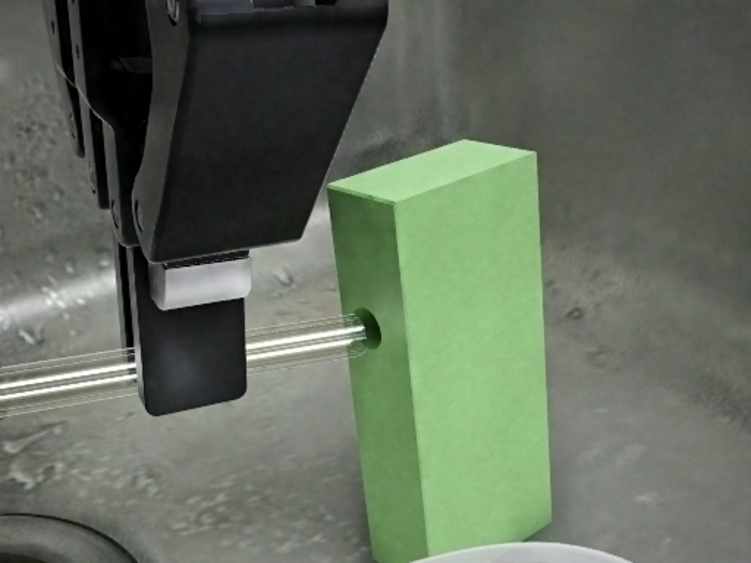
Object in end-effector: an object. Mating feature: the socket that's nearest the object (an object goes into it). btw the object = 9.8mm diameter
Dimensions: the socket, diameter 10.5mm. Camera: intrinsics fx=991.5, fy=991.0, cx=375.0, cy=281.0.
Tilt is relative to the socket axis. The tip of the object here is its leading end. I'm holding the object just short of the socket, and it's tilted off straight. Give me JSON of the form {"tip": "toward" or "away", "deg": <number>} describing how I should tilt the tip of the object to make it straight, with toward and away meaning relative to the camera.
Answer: {"tip": "away", "deg": 8}
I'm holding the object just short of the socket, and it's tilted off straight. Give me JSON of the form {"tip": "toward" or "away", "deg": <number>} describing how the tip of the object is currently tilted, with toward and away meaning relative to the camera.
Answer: {"tip": "toward", "deg": 8}
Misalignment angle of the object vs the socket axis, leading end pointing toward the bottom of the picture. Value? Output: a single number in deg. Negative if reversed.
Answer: 14
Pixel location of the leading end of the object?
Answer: x=358, y=334
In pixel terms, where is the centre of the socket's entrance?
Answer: x=366, y=328
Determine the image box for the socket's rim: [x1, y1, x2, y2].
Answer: [352, 307, 381, 349]
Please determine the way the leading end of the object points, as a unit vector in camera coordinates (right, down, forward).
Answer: [0.90, -0.12, 0.42]
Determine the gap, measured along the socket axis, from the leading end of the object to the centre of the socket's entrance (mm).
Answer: 2.8
